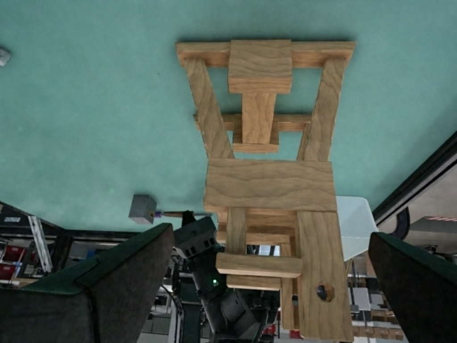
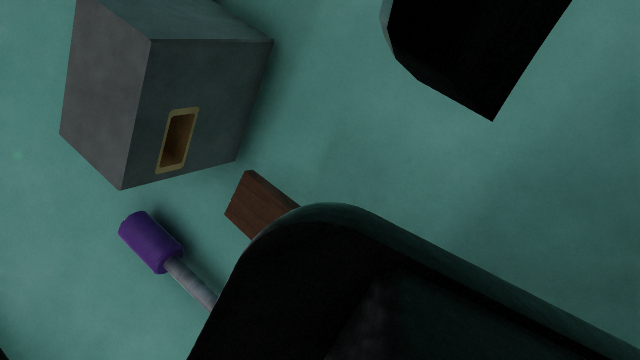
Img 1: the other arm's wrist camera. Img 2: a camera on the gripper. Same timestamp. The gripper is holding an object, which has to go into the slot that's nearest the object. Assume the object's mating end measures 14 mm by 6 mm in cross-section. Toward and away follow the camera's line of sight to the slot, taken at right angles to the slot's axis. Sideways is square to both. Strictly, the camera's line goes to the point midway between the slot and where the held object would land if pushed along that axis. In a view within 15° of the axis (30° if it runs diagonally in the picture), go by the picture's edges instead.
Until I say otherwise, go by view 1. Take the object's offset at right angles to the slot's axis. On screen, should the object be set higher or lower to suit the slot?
lower
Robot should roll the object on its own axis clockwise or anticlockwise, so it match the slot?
anticlockwise
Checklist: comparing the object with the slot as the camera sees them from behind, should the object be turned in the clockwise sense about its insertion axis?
No
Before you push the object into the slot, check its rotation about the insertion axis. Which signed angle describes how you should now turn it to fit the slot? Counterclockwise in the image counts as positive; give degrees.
+9°
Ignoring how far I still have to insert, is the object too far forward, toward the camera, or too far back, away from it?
It's too far back.
